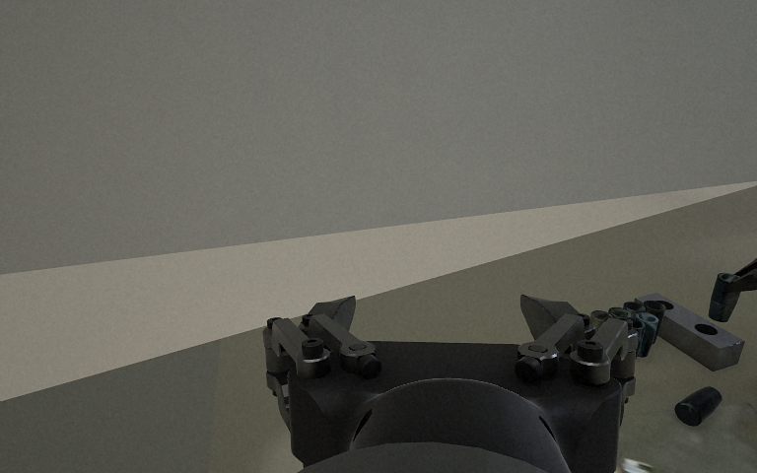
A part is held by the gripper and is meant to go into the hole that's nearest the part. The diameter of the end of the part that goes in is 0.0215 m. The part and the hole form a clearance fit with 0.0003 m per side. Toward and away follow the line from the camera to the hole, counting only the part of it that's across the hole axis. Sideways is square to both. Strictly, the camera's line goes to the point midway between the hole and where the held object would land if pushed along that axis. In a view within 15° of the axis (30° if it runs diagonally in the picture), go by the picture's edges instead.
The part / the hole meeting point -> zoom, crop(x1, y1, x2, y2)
crop(650, 260, 750, 360)
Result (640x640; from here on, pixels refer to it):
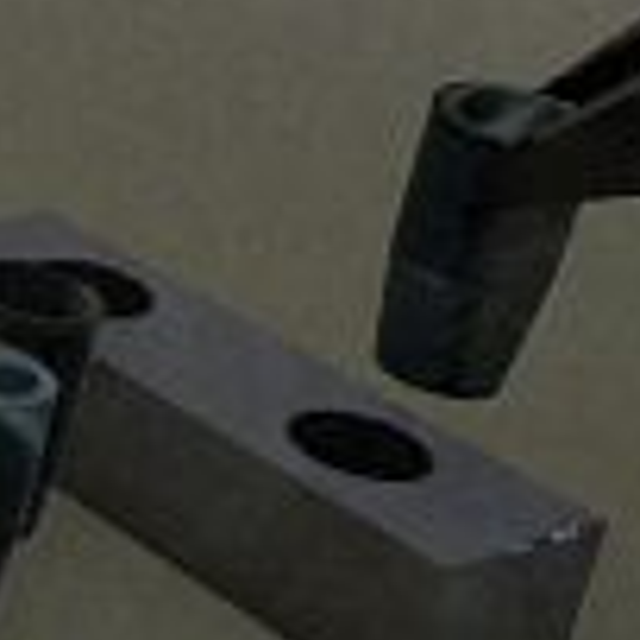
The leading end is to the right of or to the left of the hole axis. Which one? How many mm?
8 mm right
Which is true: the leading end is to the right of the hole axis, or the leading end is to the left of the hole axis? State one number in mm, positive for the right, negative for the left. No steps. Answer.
8
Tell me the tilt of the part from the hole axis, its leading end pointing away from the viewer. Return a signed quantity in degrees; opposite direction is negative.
1
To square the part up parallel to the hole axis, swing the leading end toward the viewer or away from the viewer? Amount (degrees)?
1° toward
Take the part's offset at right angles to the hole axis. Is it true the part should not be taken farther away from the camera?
No
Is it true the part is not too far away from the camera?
Yes
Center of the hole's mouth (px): (359, 445)
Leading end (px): (436, 369)
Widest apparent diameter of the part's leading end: 136 px
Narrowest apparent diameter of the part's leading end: 52 px
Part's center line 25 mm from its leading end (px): (474, 249)
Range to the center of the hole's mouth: 66.0 cm
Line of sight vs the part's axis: 61°
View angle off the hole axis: 60°
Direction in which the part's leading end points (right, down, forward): [0.06, 0.91, 0.41]
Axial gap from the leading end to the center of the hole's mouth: 26 mm
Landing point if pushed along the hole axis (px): (400, 490)
